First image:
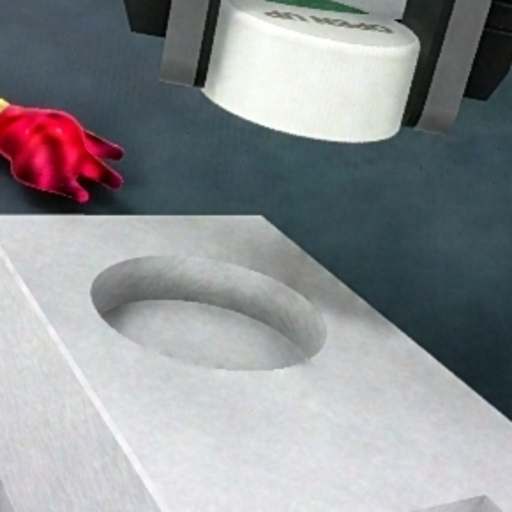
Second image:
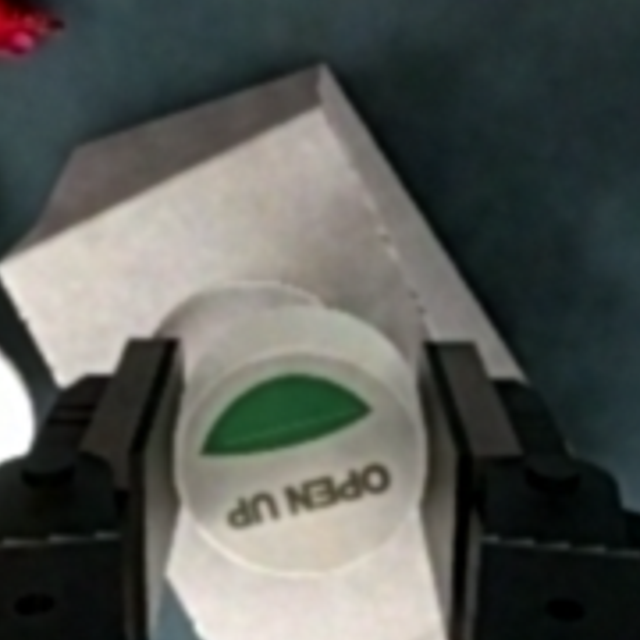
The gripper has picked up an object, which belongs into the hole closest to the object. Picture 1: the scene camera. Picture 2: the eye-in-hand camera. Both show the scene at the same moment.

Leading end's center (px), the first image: (299, 102)
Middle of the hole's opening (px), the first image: (210, 307)
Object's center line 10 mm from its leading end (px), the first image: (314, 39)
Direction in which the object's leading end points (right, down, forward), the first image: [-0.22, 0.91, 0.35]
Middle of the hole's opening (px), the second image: (252, 392)
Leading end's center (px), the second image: (300, 418)
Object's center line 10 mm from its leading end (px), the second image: (300, 452)
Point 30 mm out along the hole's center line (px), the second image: (246, 464)
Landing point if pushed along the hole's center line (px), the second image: (298, 346)
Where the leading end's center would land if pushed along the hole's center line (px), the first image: (254, 293)
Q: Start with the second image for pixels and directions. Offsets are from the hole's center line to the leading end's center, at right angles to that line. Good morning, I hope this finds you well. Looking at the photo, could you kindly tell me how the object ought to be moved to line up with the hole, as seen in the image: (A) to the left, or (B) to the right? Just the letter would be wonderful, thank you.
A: A
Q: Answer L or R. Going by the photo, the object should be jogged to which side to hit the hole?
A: L
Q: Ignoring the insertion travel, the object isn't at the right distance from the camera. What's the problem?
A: It's too close to the camera.
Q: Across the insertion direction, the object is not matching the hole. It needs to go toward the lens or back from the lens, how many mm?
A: Back from the lens, 7.8 mm.
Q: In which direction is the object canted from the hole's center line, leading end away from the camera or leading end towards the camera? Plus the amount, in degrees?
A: 4.3° towards
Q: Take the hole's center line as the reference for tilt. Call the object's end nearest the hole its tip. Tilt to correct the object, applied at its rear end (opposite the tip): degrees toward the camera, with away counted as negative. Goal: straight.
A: 4.3°
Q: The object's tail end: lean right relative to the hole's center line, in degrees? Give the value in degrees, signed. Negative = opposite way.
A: -0.5
